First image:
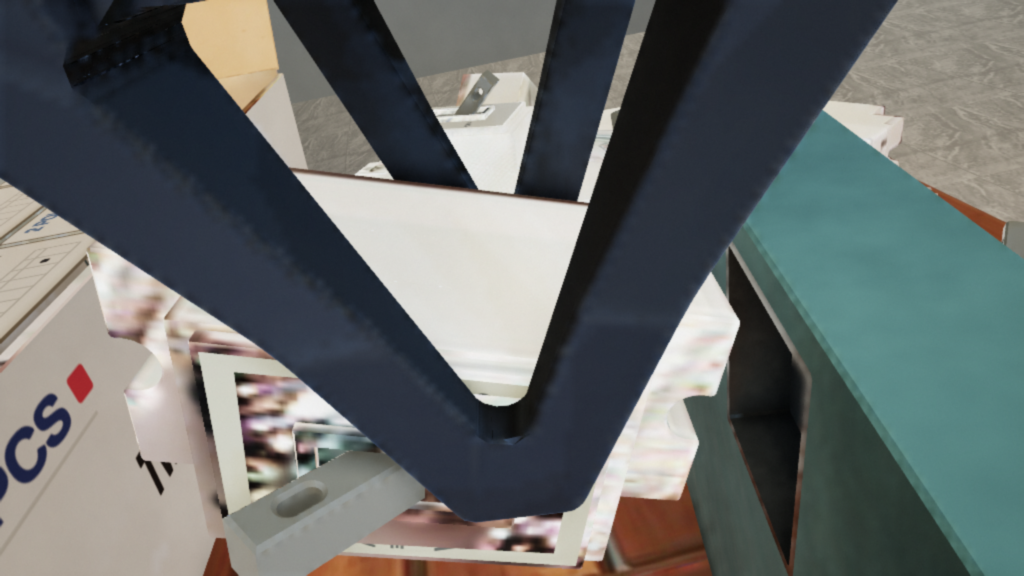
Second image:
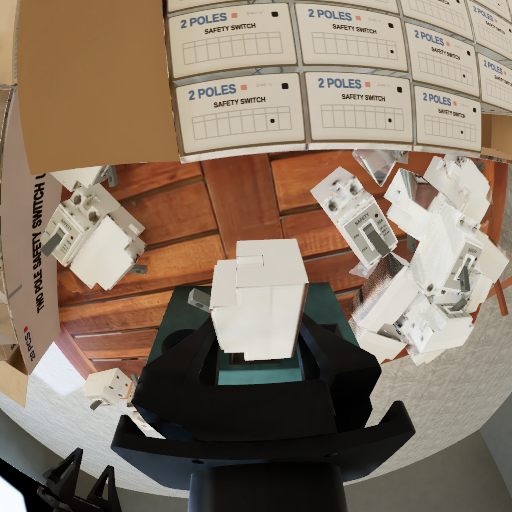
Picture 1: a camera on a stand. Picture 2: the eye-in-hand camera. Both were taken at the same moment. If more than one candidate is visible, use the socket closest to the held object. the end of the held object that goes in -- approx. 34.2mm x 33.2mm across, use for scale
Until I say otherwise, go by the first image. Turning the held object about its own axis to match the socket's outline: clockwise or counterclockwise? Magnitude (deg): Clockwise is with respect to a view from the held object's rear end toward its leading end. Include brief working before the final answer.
Across its leading end, its midline runs from (659, 434) to (712, 260)
Matched to the socket, that would run from (659, 434) to (712, 259)
So it's rolled about 0°
Answer: 0°

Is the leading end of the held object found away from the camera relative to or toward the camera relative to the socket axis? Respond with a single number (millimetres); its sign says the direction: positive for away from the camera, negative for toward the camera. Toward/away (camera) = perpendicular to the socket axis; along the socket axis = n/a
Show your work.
The first image: leading end at (683, 353), socket at (758, 400)
The second image: leading end at (267, 339), socket at (254, 344)
Let g be the gap along the axis, d the offset away from the first image's camera, and s the offset downward in the first image
s ≈ -8.3 mm
In the first image it looks 9.8 mm out along the axis: 0.97 g + 0.23 d + 0.01 s = 9.8
In the second image it looks 9.6 mm across the axis (right is positive): 0.76 d - 0.65 s = 9.6
Solving: g = 8.9 mm, d = 5.5 mm
Answer: 5.5

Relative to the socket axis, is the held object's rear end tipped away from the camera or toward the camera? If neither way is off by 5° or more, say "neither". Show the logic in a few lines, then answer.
If it were straight, the held object would be seen about 82° from end-on
It's seen about 71° from end-on
Its rear end leans 82 - 71 = 11° toward the camera, so its leading end points away from the camera
Answer: toward

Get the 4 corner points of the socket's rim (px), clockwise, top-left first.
(728, 244), (805, 378), (791, 574), (728, 413)

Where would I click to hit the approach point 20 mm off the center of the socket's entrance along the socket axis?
(623, 415)

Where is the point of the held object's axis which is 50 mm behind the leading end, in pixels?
(367, 325)

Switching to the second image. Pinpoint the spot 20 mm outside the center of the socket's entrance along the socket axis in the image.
(253, 325)

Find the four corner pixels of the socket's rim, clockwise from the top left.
(232, 329), (274, 328), (279, 361), (231, 362)

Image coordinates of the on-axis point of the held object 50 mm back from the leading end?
(268, 296)

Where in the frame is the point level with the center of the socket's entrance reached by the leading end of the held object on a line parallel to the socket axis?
(267, 347)

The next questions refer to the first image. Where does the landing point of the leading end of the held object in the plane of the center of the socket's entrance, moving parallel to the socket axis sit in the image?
(740, 347)
